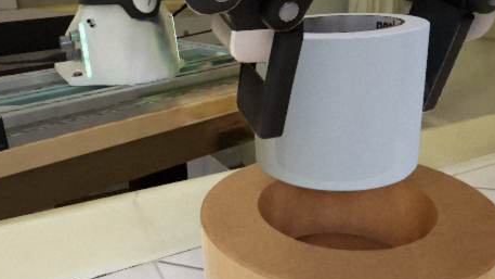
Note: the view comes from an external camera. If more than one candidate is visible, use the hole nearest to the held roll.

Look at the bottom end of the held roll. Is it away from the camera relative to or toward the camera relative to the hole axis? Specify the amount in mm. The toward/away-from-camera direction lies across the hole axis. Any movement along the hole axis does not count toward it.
away, 17.3 mm

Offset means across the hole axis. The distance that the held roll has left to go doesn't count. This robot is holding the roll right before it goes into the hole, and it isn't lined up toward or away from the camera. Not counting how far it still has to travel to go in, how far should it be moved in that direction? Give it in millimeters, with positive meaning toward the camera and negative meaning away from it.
+17.3 mm

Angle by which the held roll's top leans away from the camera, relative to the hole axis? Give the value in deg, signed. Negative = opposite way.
-2
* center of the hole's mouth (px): [344, 202]
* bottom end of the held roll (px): [333, 156]
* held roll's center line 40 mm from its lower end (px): [336, 46]
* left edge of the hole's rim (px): [258, 197]
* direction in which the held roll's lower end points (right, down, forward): [0.06, 0.93, 0.36]
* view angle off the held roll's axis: 67°
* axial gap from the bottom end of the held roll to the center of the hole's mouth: 9.9 mm
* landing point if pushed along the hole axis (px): [333, 181]
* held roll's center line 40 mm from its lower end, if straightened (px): [337, 45]
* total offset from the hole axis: 17.7 mm
